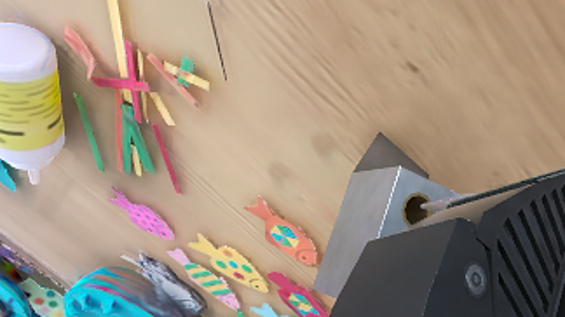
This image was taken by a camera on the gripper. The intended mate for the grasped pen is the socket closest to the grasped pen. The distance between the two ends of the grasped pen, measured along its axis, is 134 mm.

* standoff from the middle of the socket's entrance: 6.3 mm
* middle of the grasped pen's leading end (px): (423, 206)
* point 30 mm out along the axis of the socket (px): (468, 211)

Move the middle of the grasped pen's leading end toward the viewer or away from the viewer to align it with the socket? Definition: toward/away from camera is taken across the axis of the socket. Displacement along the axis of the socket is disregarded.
away

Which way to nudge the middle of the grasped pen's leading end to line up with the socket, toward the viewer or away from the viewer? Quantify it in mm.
1.8 mm away
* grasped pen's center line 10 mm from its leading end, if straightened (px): (439, 206)
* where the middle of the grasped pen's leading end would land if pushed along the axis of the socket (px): (414, 206)
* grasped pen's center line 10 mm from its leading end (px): (439, 205)
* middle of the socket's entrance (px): (418, 211)
